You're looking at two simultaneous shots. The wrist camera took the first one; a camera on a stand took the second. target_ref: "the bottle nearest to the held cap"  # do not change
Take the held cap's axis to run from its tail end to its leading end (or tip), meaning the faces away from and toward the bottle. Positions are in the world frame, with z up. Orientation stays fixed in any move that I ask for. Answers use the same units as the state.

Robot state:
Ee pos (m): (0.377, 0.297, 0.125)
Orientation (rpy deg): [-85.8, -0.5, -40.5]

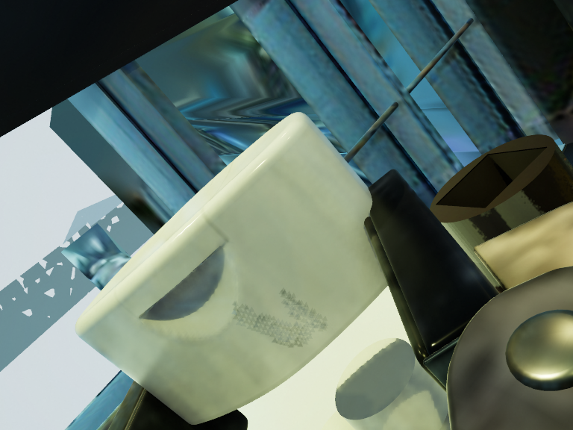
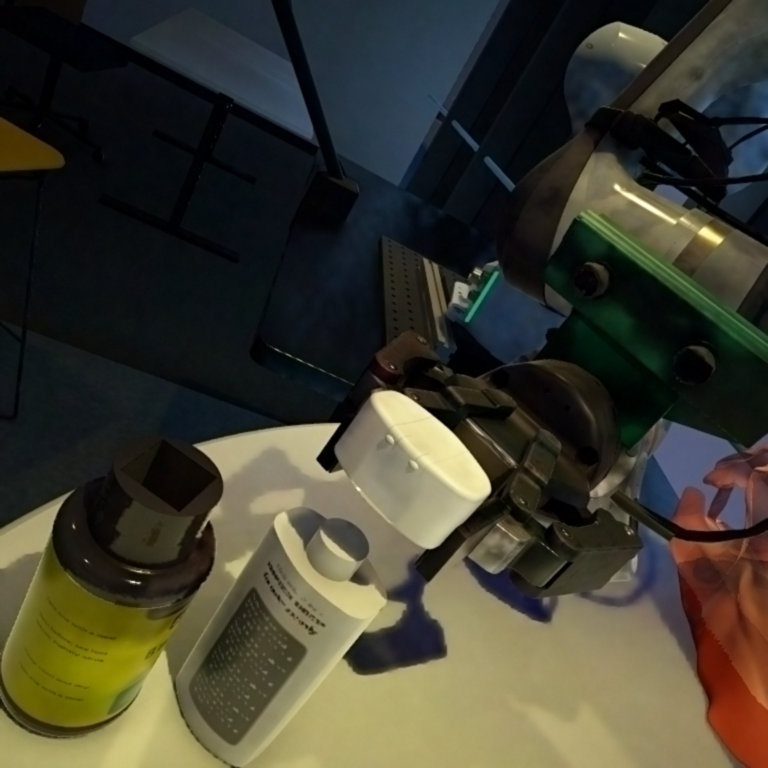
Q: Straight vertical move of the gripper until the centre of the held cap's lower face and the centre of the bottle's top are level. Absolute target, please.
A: (0.377, 0.297, 0.103)
